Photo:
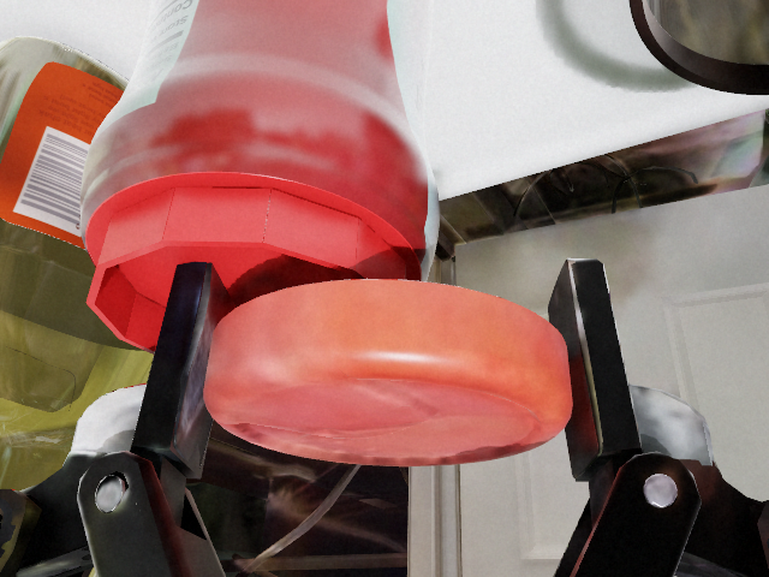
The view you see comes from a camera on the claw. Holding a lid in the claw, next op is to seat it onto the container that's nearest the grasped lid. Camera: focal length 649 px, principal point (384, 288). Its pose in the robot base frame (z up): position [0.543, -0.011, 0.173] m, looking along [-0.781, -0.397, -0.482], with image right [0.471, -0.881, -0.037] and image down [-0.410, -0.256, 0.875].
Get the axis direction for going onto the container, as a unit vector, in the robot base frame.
[0.00, 0.00, -1.00]
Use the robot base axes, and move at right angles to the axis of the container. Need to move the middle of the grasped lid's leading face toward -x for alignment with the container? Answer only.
Yes
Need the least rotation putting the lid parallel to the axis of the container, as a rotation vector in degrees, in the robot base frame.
[-1, 1, 0]
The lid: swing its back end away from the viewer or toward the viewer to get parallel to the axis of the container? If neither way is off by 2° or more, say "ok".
ok
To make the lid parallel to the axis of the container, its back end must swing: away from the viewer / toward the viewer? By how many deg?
1.2° toward
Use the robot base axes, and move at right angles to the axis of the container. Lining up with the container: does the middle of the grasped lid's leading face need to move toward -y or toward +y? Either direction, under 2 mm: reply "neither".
+y
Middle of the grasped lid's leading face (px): (389, 358)
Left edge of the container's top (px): (91, 312)
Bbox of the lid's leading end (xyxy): [213, 275, 566, 410]
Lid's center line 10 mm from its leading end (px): (387, 410)
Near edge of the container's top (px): (241, 242)
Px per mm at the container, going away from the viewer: 2.3
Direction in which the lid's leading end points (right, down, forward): [0.04, -0.88, 0.46]
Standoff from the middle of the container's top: 4.0 mm
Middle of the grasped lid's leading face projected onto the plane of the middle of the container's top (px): (389, 339)
